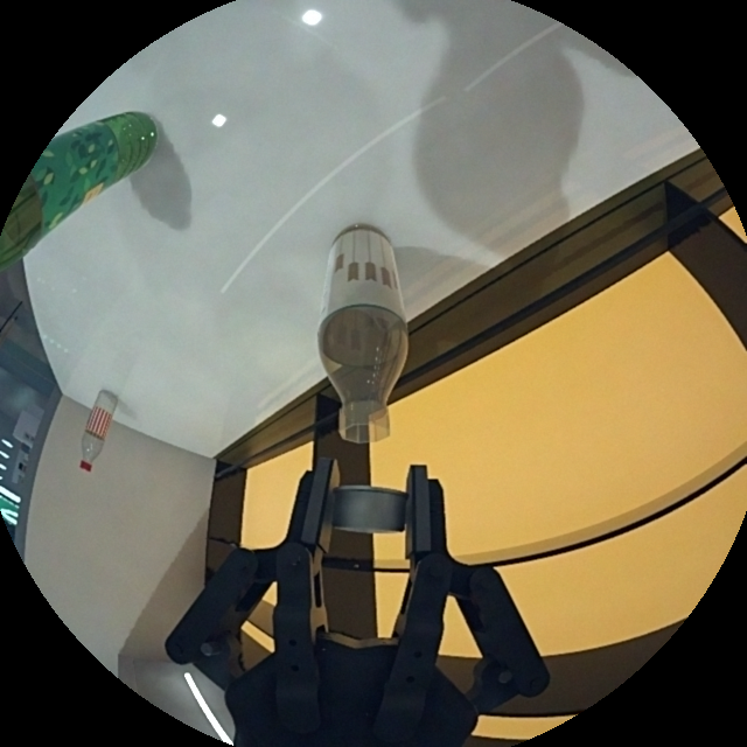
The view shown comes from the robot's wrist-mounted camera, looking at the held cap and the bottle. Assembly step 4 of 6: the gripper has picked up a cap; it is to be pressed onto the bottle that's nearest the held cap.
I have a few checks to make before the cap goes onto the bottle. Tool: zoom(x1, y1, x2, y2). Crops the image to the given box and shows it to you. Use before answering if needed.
zoom(230, 340, 460, 570)
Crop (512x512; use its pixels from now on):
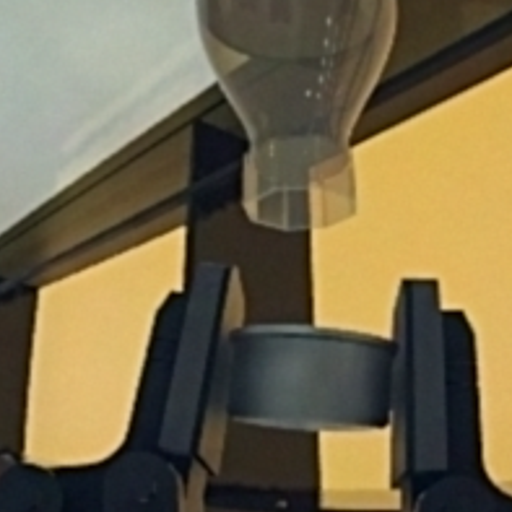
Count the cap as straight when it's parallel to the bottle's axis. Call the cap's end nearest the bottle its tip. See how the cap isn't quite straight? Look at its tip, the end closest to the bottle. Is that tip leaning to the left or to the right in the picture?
Right
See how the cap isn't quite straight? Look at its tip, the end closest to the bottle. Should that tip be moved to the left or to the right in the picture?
Left
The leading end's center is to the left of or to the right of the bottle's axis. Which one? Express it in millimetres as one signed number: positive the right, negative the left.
2
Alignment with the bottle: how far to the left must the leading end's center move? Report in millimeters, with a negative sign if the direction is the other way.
2
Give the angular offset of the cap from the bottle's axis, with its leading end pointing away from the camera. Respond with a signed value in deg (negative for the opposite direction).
1
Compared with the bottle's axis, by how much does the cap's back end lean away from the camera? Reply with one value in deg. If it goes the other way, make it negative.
-1
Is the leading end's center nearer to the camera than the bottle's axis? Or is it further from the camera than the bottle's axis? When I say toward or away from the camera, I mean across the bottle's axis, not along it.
Nearer
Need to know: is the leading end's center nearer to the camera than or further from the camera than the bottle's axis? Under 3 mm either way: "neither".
Nearer
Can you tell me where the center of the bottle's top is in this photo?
(301, 209)
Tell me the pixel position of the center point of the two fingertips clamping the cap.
(315, 321)
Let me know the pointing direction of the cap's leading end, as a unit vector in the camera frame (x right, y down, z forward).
[0.07, -0.80, 0.59]
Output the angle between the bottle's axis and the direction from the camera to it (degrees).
67°
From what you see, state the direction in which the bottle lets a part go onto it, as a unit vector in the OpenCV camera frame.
[-0.04, -0.81, 0.58]
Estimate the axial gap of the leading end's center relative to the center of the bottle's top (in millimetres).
32 mm
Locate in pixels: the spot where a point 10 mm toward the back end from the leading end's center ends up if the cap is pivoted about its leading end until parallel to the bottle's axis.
(316, 395)
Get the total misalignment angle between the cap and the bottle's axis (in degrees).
7°
